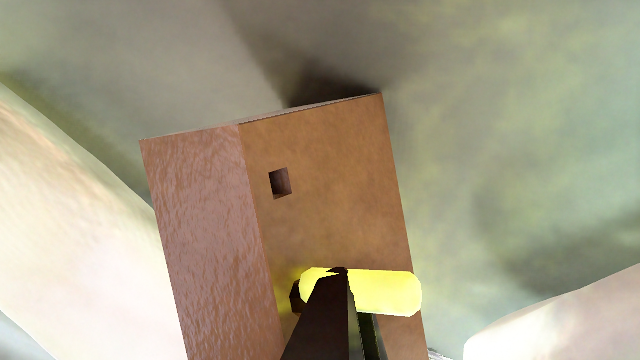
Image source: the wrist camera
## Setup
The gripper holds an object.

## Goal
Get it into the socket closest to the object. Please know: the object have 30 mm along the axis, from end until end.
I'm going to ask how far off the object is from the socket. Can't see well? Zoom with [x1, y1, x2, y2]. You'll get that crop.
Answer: [260, 190, 430, 360]
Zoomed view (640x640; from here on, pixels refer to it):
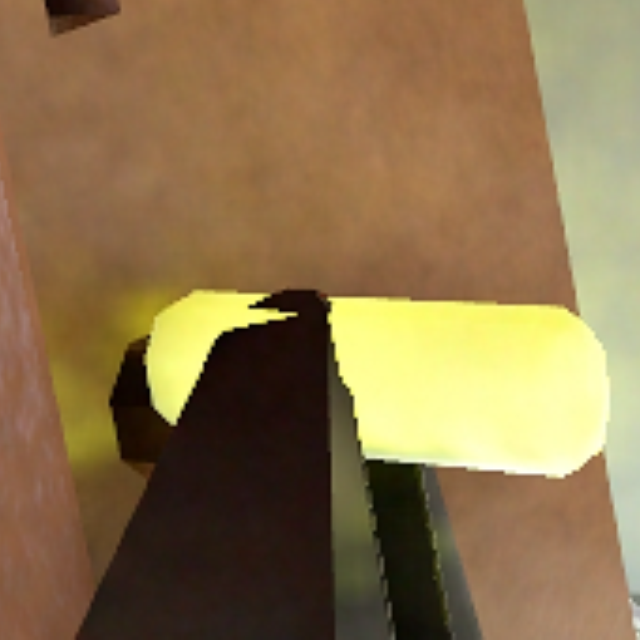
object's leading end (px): (174, 364)
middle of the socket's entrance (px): (162, 405)
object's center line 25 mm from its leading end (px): (518, 386)
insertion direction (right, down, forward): [-0.76, 0.06, 0.65]
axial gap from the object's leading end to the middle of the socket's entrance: 0.0002 m
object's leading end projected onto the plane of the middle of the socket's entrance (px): (172, 363)

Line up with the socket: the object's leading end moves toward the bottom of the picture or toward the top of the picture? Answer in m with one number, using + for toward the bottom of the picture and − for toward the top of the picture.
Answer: 0.0025

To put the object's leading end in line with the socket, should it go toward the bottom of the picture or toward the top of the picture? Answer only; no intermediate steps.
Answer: down

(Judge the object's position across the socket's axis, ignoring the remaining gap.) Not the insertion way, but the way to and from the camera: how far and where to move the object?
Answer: 0.6 mm closer to the camera

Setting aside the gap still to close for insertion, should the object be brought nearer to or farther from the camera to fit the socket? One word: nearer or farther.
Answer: nearer
